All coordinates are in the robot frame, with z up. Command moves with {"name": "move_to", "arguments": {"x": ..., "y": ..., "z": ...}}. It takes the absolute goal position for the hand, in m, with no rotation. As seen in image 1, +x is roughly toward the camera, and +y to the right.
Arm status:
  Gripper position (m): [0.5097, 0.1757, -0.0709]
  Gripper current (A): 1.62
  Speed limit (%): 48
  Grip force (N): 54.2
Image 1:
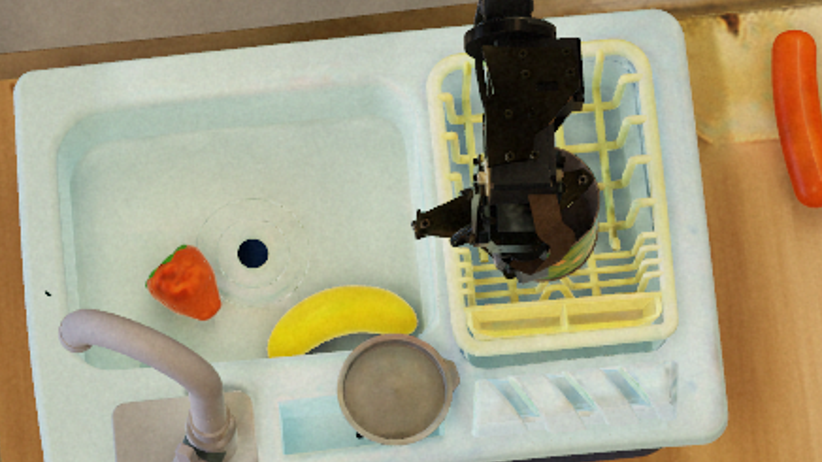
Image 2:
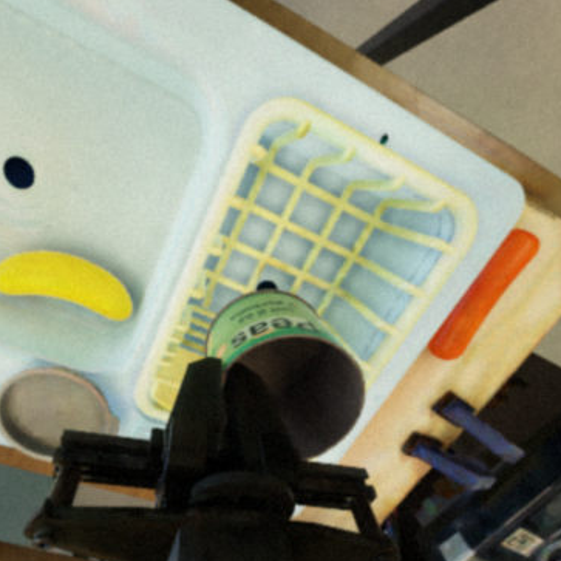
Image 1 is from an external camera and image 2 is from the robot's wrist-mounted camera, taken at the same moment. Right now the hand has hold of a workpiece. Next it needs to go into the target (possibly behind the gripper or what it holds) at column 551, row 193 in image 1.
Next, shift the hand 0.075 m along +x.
{"name": "move_to", "arguments": {"x": 0.5847, "y": 0.1757, "z": -0.0709}}
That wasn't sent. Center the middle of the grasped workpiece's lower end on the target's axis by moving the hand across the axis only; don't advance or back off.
{"name": "move_to", "arguments": {"x": 0.4889, "y": 0.1821, "z": -0.0709}}
